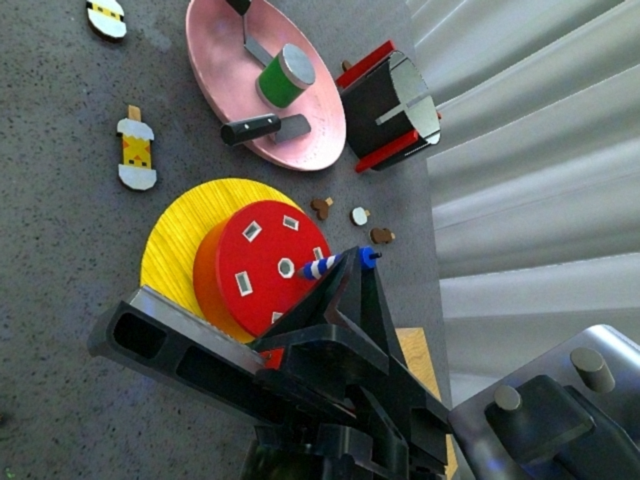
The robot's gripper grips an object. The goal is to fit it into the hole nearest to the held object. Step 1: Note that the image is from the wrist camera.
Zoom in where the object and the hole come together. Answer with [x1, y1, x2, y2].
[250, 220, 350, 320]
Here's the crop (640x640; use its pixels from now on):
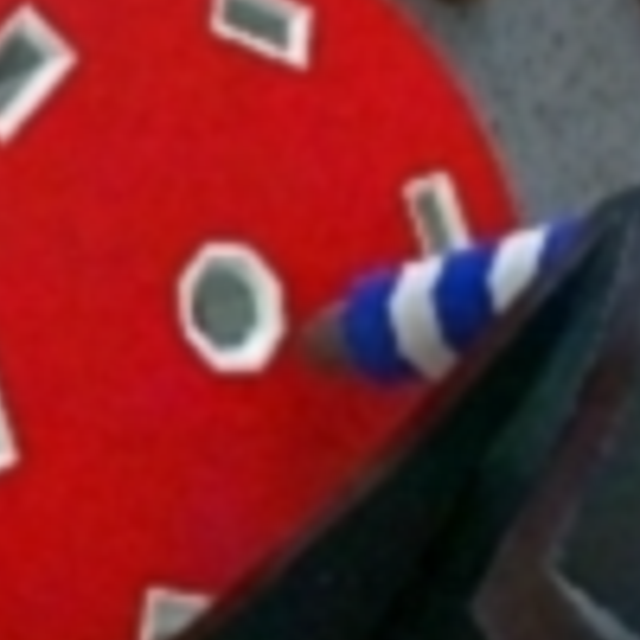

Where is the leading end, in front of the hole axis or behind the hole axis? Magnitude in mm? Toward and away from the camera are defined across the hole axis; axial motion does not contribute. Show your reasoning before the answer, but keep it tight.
Leading end at x=315, y=348, hole at x=233, y=307
Gap along the axis ≈ 8.7 mm
Pushed straight in, it lands at x=265, y=360
Its miss has a component of 18.2 px away from the viewer
Scale that way ≈ 6.92 px/mm
Offset = 18.2 / 6.92 = 2.6 mm
=> behind, 2.6 mm

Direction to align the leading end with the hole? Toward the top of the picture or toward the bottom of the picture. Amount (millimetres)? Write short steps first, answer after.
Leading end at x=315, y=348, hole at x=233, y=307
Gap along the axis ≈ 8.7 mm
Pushed straight in, it lands at x=265, y=360
Its miss has a component of 59.9 px toward the bottom of the picture
Scale that way ≈ 8.91 px/mm
Offset = 59.9 / 8.91 = 6.7 mm
=> up, 6.7 mm

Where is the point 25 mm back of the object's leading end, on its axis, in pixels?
x=477, y=308

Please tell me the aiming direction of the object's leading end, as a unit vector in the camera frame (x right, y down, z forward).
[-0.70, 0.24, 0.68]

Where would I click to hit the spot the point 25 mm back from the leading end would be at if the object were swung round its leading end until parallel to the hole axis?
x=475, y=307
